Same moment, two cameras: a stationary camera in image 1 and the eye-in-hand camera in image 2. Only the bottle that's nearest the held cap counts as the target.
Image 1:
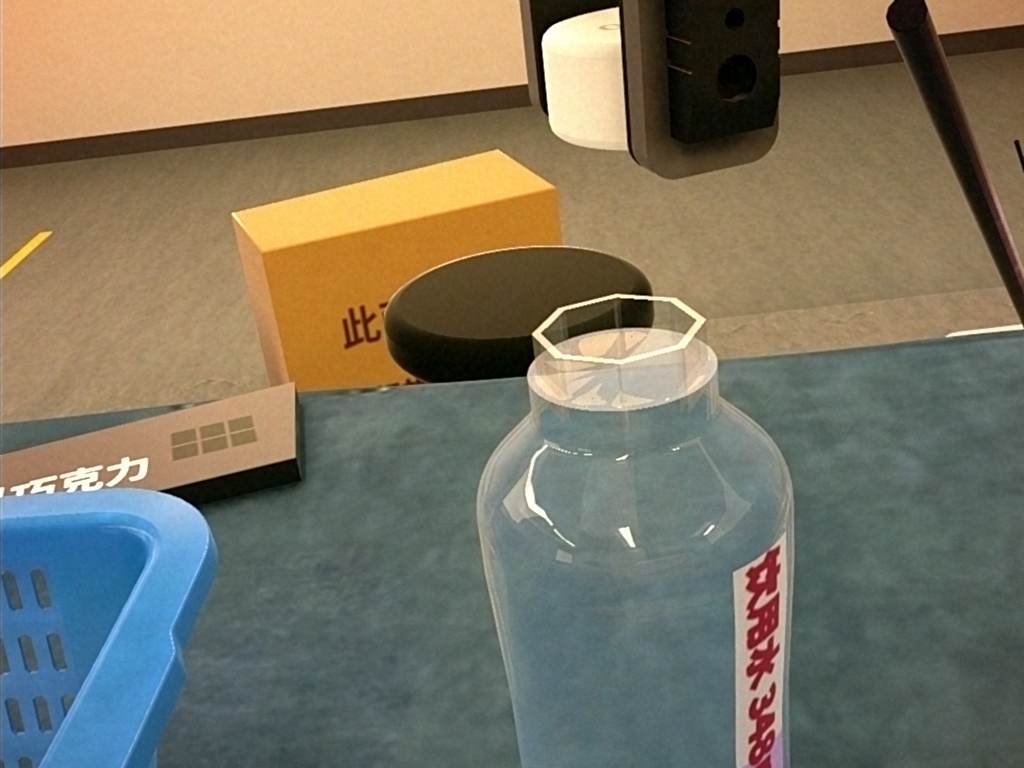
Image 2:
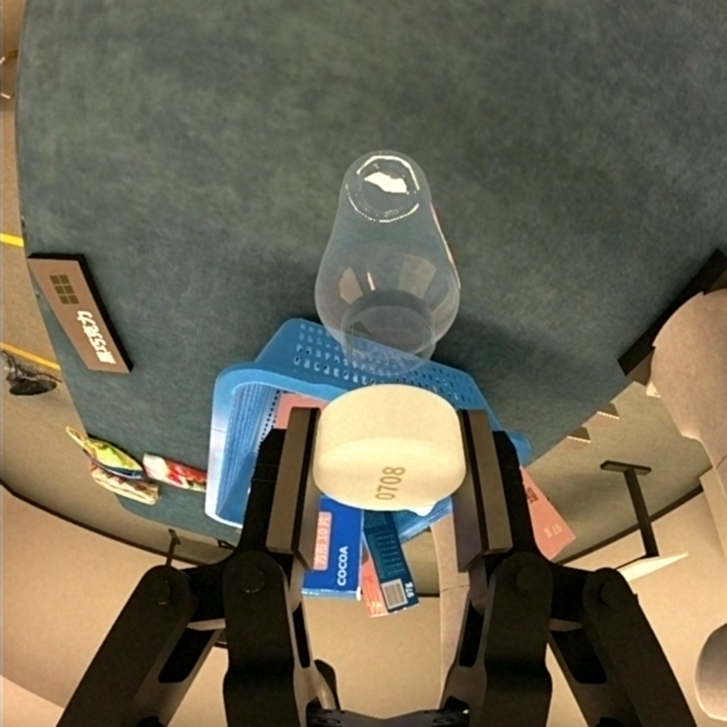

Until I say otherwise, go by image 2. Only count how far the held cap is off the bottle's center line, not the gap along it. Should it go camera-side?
No.
